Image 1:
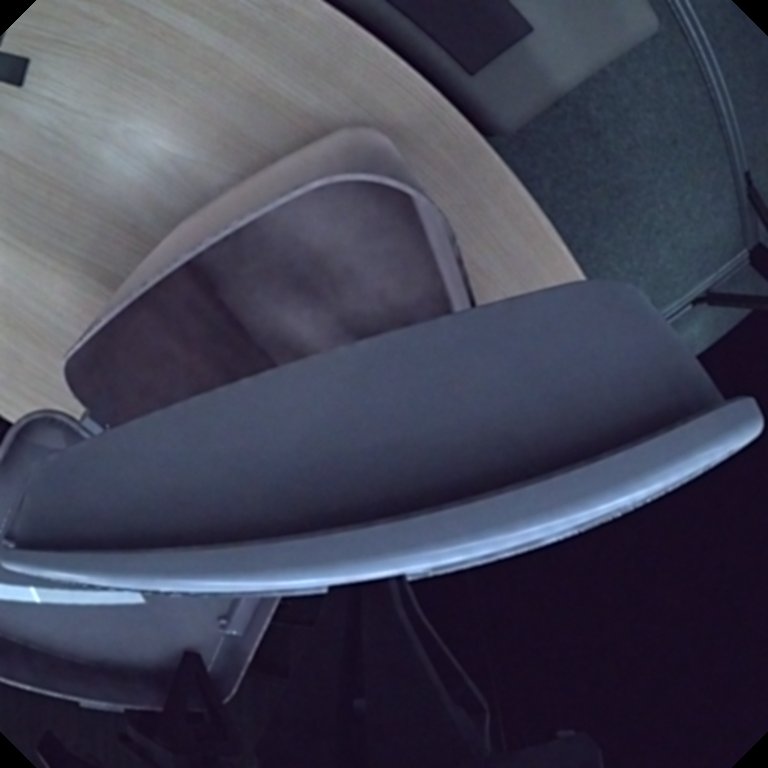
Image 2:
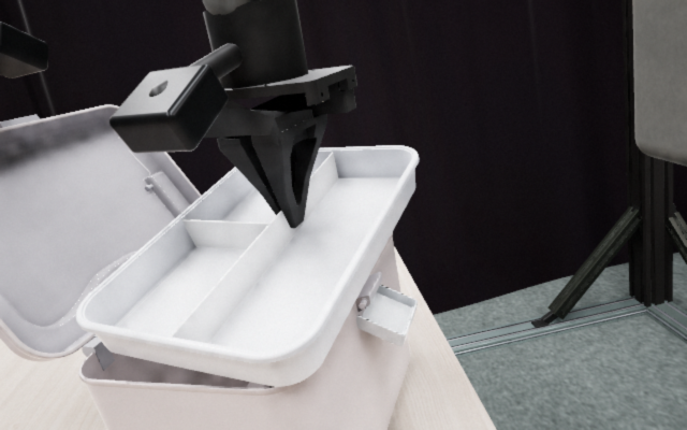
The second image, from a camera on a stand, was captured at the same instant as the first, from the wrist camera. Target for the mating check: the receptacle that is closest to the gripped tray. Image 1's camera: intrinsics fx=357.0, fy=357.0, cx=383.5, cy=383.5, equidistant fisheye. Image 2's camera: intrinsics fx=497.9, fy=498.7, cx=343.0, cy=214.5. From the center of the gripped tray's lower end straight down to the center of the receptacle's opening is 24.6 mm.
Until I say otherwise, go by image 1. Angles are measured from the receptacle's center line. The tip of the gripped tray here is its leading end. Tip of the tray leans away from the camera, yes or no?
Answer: No
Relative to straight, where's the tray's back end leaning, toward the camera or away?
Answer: It's leaning away from the camera.
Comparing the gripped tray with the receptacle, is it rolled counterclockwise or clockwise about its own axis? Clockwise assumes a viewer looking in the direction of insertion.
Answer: Clockwise
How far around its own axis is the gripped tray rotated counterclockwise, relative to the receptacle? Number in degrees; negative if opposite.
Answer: -6
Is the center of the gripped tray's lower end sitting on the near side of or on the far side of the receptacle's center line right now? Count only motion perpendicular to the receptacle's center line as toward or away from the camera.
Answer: Near side
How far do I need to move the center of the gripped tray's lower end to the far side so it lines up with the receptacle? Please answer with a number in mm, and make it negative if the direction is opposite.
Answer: +9
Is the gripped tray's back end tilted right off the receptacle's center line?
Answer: Yes
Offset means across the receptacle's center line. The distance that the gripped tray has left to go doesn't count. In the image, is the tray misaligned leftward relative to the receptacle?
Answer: No
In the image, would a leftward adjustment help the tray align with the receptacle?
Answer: Yes
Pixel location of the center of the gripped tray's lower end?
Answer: (379, 513)
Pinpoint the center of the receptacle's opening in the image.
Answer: (329, 470)
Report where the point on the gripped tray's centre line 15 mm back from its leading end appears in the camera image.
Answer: (386, 550)
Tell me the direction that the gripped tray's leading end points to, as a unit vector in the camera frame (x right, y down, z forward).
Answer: [-0.17, -0.83, 0.53]
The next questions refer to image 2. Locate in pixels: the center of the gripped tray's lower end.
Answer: (279, 253)
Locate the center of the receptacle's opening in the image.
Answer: (260, 285)
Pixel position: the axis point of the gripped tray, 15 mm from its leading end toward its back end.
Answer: (272, 235)
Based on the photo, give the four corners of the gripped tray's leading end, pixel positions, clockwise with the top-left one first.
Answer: (91, 350), (264, 180), (421, 179), (307, 395)
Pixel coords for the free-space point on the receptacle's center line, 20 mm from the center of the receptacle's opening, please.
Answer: (253, 260)
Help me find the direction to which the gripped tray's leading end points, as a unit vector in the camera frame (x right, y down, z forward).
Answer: [0.22, 0.84, 0.49]
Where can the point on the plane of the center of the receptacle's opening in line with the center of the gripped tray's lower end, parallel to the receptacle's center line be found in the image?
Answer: (287, 285)
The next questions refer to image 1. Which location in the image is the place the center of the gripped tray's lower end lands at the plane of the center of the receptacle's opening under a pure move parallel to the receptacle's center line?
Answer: (377, 460)
